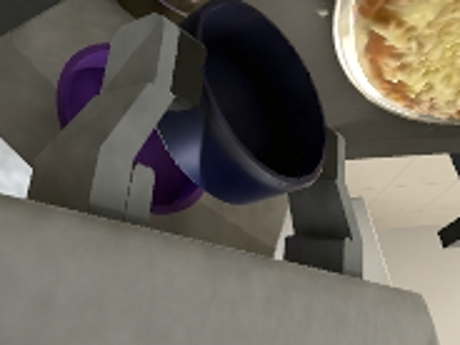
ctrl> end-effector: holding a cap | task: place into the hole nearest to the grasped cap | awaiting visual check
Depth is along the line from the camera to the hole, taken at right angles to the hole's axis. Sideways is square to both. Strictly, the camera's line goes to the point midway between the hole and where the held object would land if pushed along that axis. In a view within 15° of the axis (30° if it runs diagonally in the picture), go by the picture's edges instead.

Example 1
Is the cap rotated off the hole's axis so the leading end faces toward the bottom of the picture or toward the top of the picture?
up
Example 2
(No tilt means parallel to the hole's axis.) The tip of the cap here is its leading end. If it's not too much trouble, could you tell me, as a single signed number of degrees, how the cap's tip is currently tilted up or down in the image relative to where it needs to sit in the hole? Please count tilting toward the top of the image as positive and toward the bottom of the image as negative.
+5°
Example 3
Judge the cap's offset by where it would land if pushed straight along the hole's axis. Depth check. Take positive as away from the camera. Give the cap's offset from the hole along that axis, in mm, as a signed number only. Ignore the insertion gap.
-7.3
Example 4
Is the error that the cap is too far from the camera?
No
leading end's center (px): (216, 114)
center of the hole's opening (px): (143, 123)
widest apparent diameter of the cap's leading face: 188 px
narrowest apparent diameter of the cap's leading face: 111 px
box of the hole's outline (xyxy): [64, 50, 207, 205]
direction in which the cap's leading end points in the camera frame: [-0.69, 0.38, 0.61]
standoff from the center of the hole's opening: 32.8 mm
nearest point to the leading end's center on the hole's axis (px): (205, 75)
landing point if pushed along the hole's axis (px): (150, 159)
